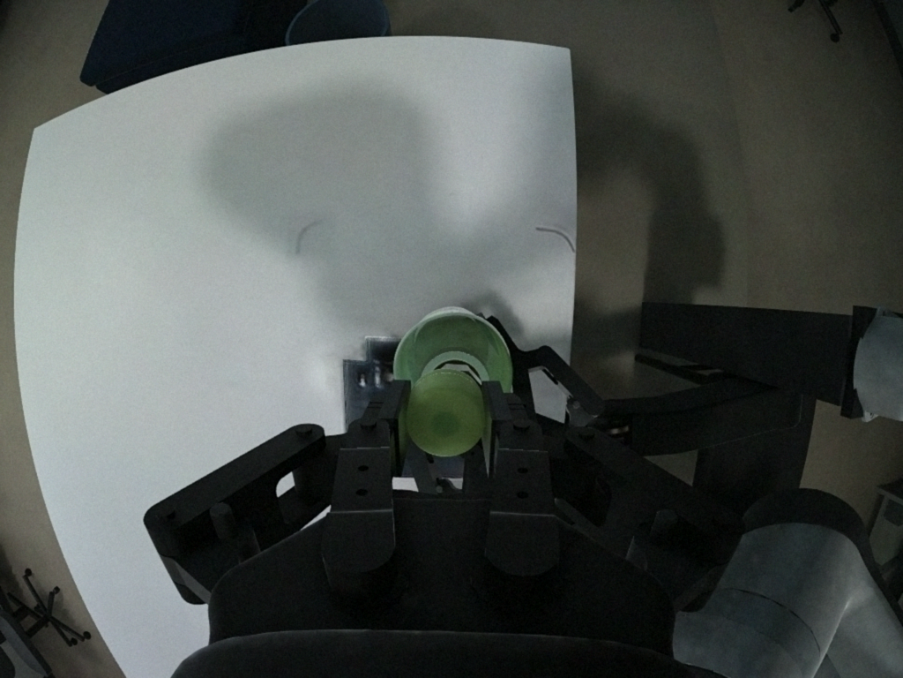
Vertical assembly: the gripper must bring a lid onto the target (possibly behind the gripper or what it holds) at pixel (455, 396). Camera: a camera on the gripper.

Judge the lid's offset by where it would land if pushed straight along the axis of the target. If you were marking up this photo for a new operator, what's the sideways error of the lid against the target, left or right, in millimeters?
Left, 4.1 mm
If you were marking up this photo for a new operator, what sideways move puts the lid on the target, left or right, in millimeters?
Right, 4.1 mm
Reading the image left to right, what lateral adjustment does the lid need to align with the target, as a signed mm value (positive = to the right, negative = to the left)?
+4.1 mm
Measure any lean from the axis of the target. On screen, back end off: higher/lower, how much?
Lower, 10°
